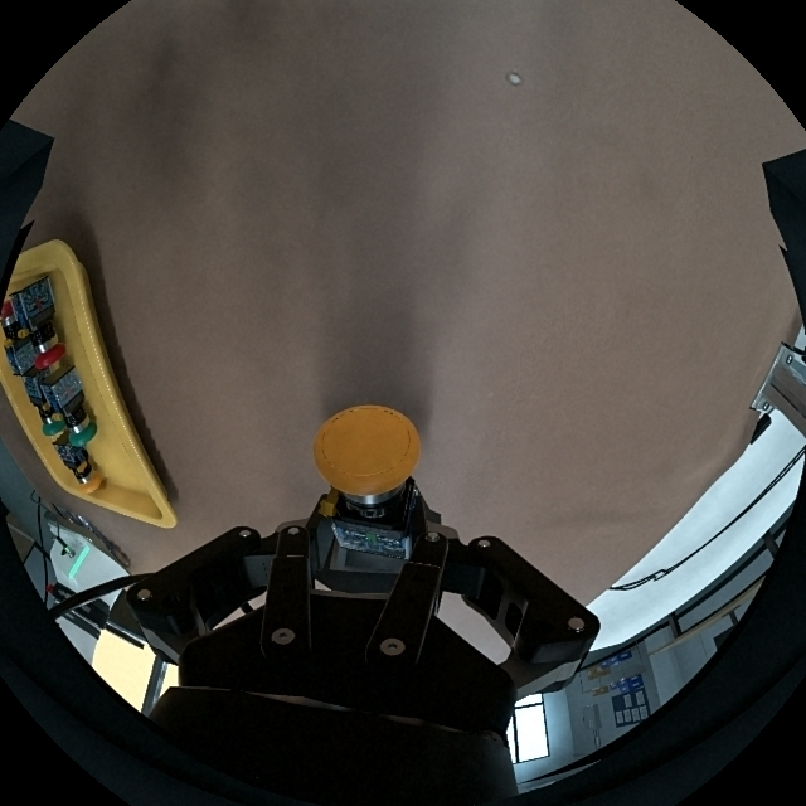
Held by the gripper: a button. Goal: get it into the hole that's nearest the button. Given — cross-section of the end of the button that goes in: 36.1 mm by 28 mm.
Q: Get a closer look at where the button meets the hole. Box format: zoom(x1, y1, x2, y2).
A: zoom(260, 330, 520, 590)
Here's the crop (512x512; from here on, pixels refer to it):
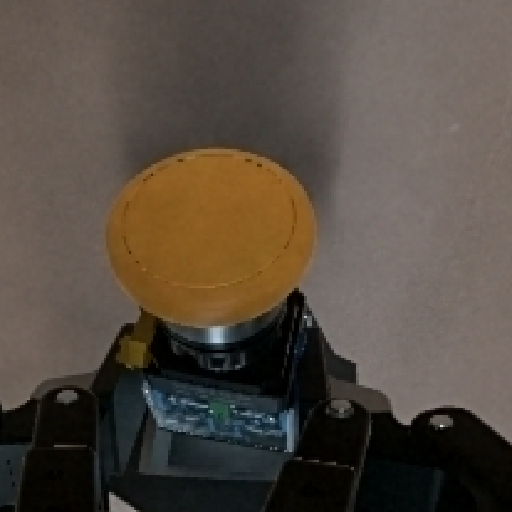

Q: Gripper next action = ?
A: Tilt the button's rear end 8° to the far side, pivoting on its leading end. Roll it 9° counterclockwise, as seen from its rear end. Move the button 3.0 mm left. Then guide it straight in.

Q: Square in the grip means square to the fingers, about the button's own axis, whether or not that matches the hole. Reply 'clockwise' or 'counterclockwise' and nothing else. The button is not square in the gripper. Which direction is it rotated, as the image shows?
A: clockwise

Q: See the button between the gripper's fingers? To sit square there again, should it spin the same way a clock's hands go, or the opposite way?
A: It should spin the opposite way to a clock's hands, by 10°.
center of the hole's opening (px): (228, 420)
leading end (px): (236, 397)
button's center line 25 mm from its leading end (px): (229, 354)
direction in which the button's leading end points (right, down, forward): [0.01, 0.72, 0.69]
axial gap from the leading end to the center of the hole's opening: 10.8 mm
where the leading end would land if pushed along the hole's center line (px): (238, 417)
